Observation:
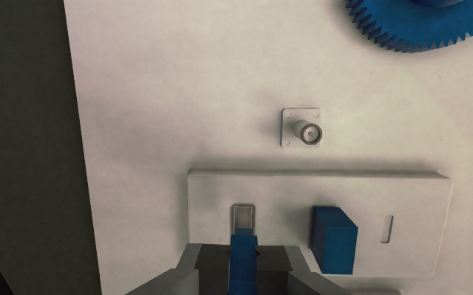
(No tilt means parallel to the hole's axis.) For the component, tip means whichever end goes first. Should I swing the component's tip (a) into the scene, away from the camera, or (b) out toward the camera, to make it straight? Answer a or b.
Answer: b
